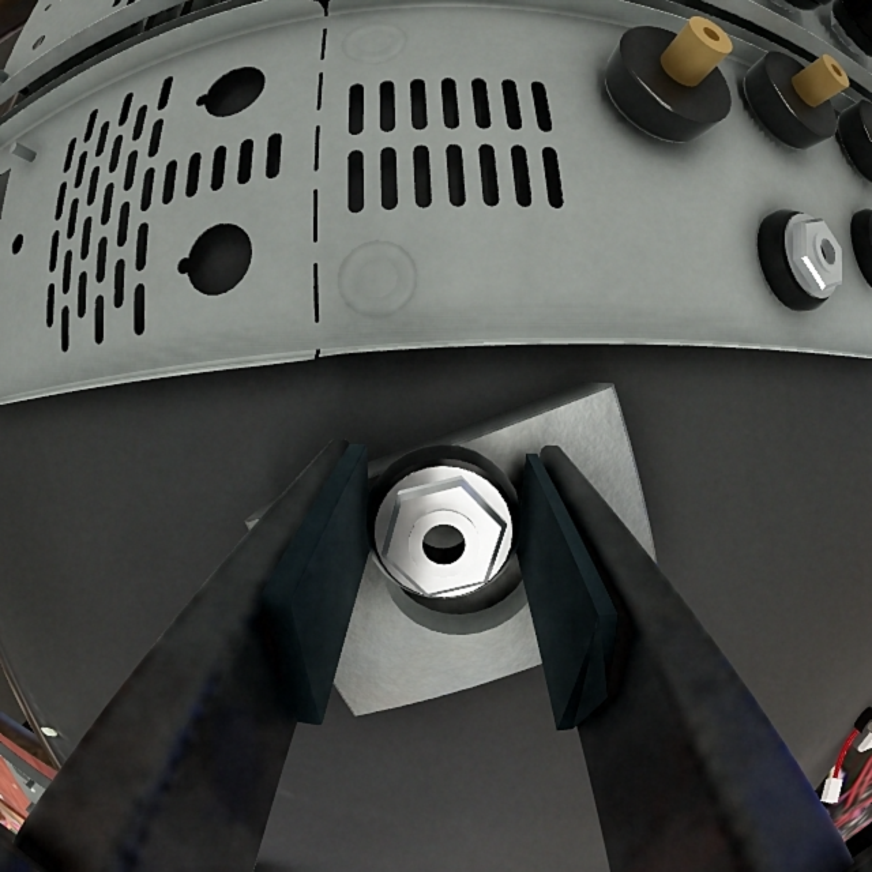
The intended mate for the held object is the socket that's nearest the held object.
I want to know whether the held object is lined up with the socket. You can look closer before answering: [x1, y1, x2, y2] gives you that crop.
[190, 340, 630, 780]
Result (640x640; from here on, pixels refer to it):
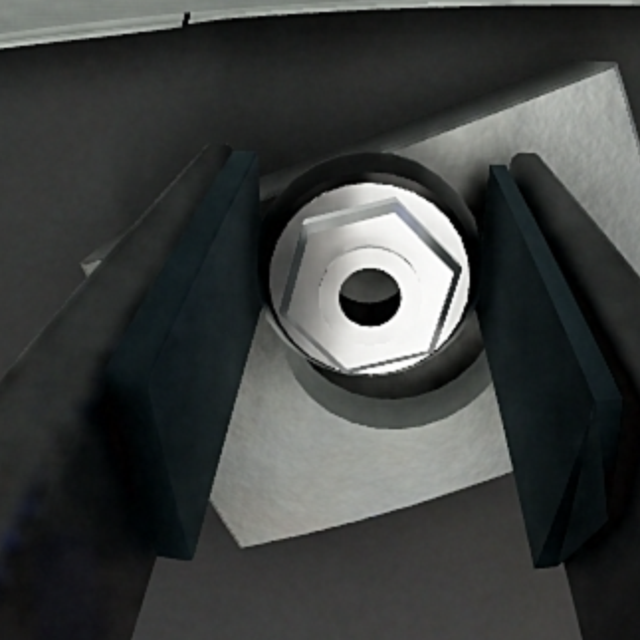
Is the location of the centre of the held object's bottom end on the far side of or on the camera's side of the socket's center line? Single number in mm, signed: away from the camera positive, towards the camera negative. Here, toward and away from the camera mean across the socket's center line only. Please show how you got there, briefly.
Leading end at [368, 262], socket at [398, 333]
Gap along the axis ≈ 2.0 mm
Pushed straight in, it lands at [368, 257]
Its miss has a component of 80.0 px towards the camera
Scale that way ≈ 6.6 px/mm
Offset = 80.0 / 6.6 = 12.1 mm
Answer: -12.1
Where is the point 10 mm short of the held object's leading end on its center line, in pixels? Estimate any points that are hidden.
[369, 284]
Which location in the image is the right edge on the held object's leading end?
[478, 245]
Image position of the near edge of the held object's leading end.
[352, 151]
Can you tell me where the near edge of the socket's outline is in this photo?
[383, 222]
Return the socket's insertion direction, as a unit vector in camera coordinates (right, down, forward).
[-0.02, -0.14, 0.99]
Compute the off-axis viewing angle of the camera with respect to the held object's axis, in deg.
15
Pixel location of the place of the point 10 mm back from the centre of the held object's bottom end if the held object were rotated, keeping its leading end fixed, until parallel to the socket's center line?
[371, 289]
